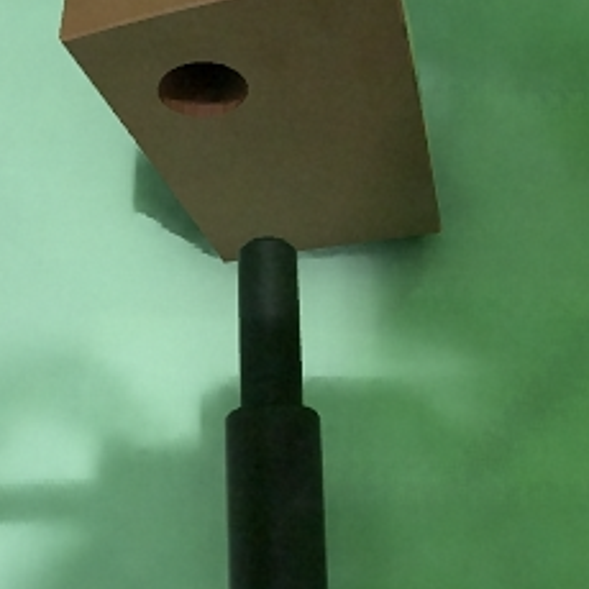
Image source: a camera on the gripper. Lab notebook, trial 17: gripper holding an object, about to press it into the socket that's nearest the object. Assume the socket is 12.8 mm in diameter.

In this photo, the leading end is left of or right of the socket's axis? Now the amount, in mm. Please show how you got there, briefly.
Leading end at (267,248), socket at (202,90)
Gap along the axis ≈ 24.9 mm
Pushed straight in, it lands at (262,98)
Its miss has a component of 59.2 px right
Scale that way ≈ 7.02 px/mm
Offset = 59.2 / 7.02 = 8.4 mm
Answer: 8.4 mm right
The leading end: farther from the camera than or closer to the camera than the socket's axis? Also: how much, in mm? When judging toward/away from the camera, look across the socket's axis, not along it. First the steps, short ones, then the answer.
Leading end at (267,248), socket at (202,90)
Gap along the axis ≈ 24.9 mm
Pushed straight in, it lands at (262,98)
Its miss has a component of 9.1 px farther from the camera
Scale that way ≈ 4.24 px/mm
Offset = 9.1 / 4.24 = 2.1 mm
Answer: 2.1 mm farther
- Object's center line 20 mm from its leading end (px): (271,394)
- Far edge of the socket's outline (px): (204,117)
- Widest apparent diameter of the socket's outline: 91 px
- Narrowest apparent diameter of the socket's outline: 55 px
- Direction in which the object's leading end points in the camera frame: [-0.04, -0.97, 0.22]
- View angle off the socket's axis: 51°
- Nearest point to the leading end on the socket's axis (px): (201,242)
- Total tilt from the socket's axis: 1°
